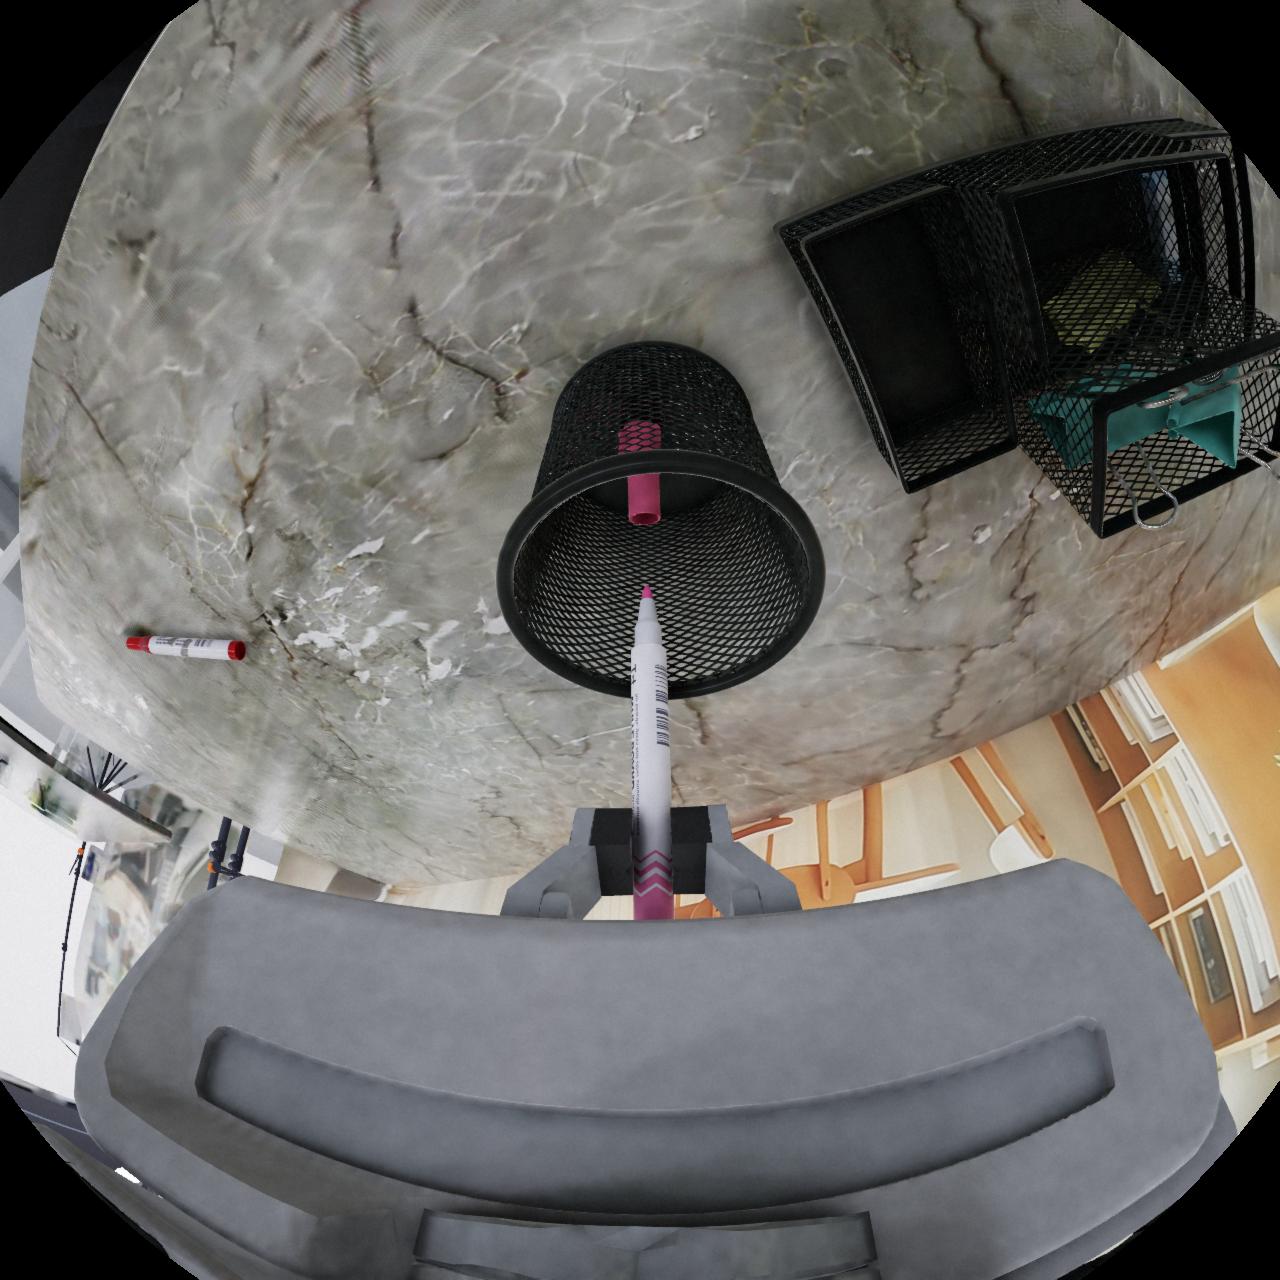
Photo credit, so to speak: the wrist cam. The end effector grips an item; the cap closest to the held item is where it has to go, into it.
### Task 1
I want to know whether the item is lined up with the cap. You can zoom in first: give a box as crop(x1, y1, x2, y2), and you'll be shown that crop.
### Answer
crop(570, 490, 770, 690)
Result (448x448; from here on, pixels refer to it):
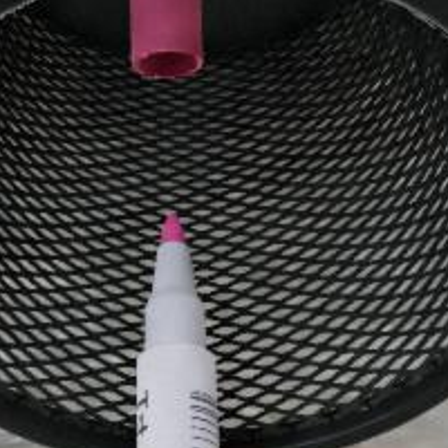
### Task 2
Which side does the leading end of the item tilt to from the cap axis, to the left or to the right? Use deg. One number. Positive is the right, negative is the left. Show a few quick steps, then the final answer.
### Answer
Leading end at [172, 214]
30 mm back along its center line: [176, 399]
If it were straight, that would be at [178, 417]
The difference has a component of 1.3 px to the left
At about 7.26 px/mm, that's 1.3 / 7.26 = 0.2 mm
Its tail end leans asin(0.2 / 30) = 0° that way
So: 0
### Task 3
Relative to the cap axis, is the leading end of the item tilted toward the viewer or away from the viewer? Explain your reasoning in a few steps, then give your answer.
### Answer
If it were straight, the item would be seen about 73° from end-on
It's seen about 56° from end-on
Its tail end leans 73 - 56 = 17° toward the viewer, so its leading end points away from the viewer
So: Away
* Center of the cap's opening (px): [167, 64]
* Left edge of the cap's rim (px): [136, 65]
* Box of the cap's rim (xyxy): [136, 51, 198, 76]
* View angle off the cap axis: 66 degrees
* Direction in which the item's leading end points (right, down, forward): [-0.01, -0.88, 0.47]
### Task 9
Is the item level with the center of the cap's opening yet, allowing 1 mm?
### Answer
No
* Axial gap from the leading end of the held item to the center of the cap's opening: 23.3 mm
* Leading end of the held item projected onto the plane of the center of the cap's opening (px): [167, 68]
